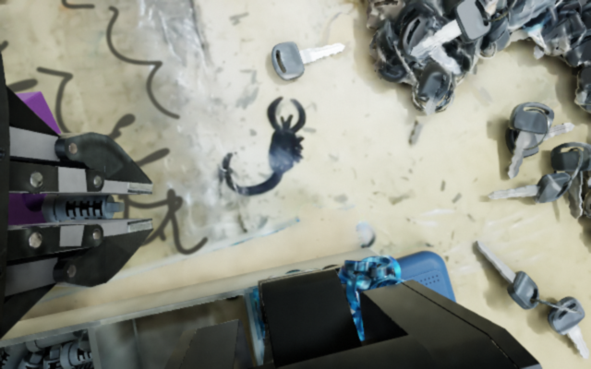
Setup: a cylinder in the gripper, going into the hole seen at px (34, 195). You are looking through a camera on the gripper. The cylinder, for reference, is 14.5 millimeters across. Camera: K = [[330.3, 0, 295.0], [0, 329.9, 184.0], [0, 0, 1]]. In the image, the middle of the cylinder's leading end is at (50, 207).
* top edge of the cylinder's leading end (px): (50, 192)
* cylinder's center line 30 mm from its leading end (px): (119, 207)
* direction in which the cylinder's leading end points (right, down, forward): [-0.99, 0.00, -0.17]
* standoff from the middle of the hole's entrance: 16.4 mm
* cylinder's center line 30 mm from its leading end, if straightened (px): (116, 200)
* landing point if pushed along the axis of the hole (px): (13, 212)
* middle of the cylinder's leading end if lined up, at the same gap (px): (68, 191)

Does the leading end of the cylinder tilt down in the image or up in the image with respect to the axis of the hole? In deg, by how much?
up, 6.9 deg

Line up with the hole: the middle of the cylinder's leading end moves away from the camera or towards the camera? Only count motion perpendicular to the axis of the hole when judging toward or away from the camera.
away

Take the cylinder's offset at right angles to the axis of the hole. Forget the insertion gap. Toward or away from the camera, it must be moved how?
Away from the camera
